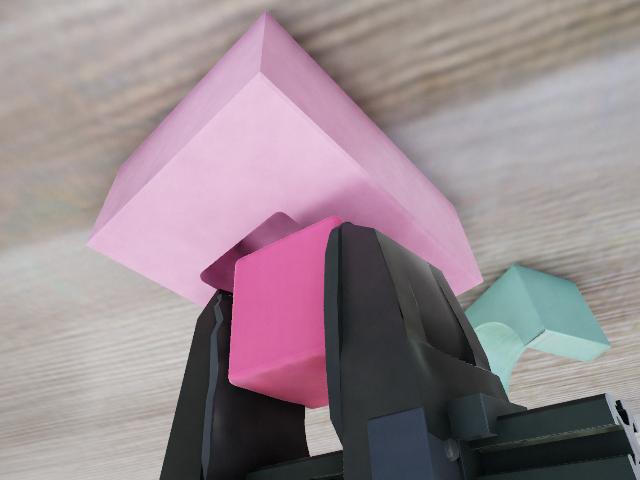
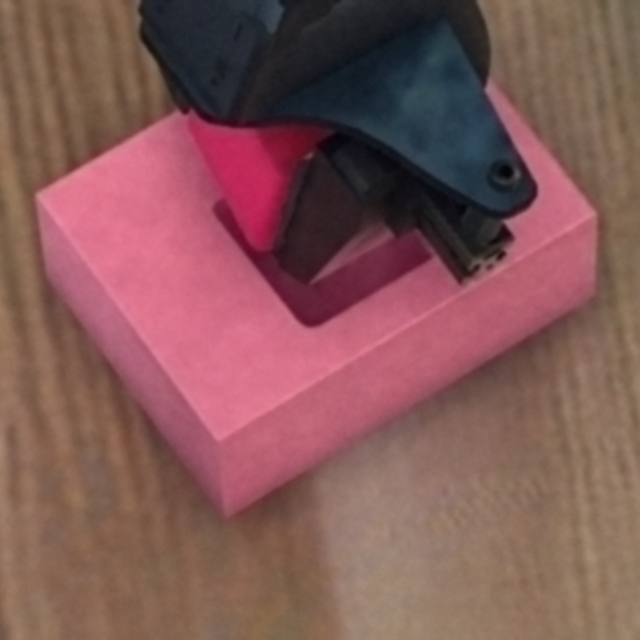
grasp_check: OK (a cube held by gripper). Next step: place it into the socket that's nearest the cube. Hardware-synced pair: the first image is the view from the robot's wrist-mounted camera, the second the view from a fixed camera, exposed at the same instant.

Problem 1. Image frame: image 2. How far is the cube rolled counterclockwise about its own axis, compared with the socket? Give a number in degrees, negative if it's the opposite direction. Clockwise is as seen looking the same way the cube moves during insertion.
-7

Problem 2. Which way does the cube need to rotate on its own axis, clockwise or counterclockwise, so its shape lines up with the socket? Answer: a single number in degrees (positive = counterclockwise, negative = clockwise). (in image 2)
+7

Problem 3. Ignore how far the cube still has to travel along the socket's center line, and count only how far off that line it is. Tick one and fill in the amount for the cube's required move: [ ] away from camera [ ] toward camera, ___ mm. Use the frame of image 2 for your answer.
Toward camera, 10.9 mm

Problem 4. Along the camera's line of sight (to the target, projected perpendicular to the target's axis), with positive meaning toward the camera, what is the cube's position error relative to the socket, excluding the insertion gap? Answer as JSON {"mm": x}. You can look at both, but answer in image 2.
{"mm": -10.9}

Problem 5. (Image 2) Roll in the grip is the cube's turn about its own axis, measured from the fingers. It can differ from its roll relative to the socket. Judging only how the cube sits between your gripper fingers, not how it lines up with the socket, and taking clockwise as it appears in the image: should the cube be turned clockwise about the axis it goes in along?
No

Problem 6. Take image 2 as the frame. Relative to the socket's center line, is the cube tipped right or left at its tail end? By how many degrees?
Right, 12 deg

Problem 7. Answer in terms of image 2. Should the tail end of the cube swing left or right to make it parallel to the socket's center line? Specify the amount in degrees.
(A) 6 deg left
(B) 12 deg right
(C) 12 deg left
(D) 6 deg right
C

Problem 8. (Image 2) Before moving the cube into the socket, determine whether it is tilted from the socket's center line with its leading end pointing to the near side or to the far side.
Far side

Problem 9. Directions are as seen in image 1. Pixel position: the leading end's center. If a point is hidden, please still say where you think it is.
[319, 264]

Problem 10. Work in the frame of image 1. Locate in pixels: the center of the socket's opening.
[282, 276]

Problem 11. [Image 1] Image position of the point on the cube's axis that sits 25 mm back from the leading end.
[324, 365]

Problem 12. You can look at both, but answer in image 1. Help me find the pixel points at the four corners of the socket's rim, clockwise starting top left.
[193, 276], [279, 209], [369, 276], [285, 328]

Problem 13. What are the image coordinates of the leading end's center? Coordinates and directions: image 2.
[291, 163]

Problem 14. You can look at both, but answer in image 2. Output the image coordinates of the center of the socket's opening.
[332, 225]

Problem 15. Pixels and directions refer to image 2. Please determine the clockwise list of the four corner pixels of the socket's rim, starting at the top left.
[208, 206], [359, 117], [456, 243], [304, 334]

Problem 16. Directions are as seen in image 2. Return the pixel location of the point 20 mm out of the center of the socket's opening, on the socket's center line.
[329, 171]

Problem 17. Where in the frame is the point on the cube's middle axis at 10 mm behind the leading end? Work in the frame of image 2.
[301, 138]

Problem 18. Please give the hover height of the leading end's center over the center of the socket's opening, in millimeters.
4.3 mm

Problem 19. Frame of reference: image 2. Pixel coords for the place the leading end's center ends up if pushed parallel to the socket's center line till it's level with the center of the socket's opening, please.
[292, 174]

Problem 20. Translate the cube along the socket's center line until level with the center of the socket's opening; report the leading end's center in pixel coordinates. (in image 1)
[318, 251]

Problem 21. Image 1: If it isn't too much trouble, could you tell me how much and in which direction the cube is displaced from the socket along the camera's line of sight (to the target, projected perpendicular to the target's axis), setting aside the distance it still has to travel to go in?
9.0 mm toward the camera

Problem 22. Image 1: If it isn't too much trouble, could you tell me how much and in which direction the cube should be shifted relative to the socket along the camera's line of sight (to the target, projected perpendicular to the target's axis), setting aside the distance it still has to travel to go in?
9.0 mm away from the camera
